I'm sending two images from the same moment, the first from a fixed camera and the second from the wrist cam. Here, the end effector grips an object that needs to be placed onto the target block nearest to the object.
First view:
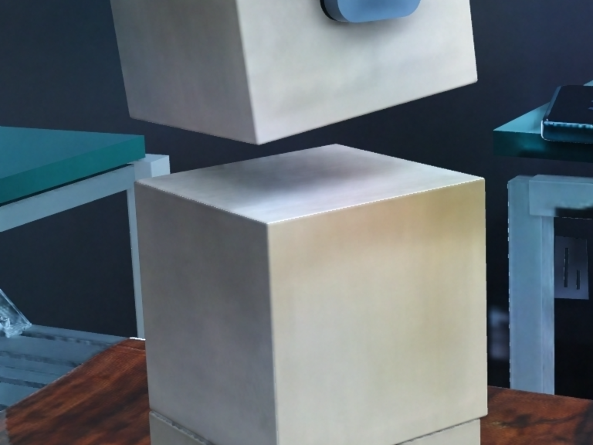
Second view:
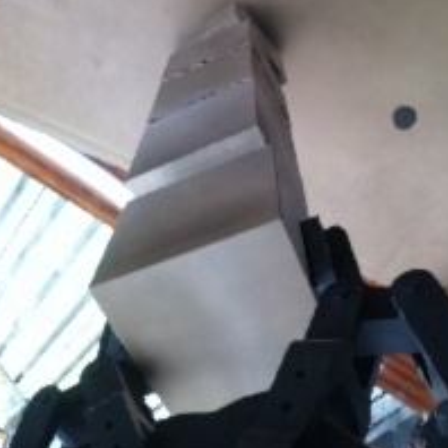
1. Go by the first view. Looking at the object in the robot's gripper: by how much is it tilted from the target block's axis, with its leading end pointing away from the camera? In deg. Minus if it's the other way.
2
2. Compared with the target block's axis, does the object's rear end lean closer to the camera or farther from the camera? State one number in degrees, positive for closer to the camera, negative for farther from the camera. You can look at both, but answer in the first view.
2
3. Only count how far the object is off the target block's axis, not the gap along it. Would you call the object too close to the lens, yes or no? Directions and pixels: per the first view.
No
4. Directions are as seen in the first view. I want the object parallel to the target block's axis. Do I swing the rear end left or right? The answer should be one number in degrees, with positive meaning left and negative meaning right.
-6
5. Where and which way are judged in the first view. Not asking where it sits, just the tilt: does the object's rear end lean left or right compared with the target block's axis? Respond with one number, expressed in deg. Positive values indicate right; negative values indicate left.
-6
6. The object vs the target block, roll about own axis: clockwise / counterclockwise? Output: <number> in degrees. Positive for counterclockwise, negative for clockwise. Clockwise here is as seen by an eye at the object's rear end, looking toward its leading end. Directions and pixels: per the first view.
-1
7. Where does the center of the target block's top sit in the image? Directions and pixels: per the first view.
(305, 178)
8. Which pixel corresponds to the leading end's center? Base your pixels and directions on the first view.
(299, 100)
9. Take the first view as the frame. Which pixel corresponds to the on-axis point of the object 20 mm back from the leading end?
(287, 16)
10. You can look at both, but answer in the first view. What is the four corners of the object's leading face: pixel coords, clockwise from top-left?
(129, 118), (332, 64), (479, 82), (257, 146)
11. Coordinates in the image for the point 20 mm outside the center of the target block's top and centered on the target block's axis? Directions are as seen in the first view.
(301, 94)
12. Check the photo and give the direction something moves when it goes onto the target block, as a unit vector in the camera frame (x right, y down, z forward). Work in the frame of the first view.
[0.04, 0.97, 0.24]
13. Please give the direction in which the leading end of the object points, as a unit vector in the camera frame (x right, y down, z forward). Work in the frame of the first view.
[0.14, 0.95, 0.27]
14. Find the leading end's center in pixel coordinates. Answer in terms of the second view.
(230, 240)
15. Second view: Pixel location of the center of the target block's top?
(221, 215)
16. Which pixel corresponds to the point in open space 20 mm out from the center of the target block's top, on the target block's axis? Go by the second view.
(220, 243)
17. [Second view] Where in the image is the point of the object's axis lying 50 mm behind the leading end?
(225, 319)
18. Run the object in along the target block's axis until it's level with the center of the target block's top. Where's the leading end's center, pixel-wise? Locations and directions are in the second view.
(231, 215)
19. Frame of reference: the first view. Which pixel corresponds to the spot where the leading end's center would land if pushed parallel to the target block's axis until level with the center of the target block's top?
(302, 175)
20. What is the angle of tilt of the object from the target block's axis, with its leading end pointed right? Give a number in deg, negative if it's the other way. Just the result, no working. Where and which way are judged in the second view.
1
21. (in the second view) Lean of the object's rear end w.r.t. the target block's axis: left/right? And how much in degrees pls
Left, 1 degree
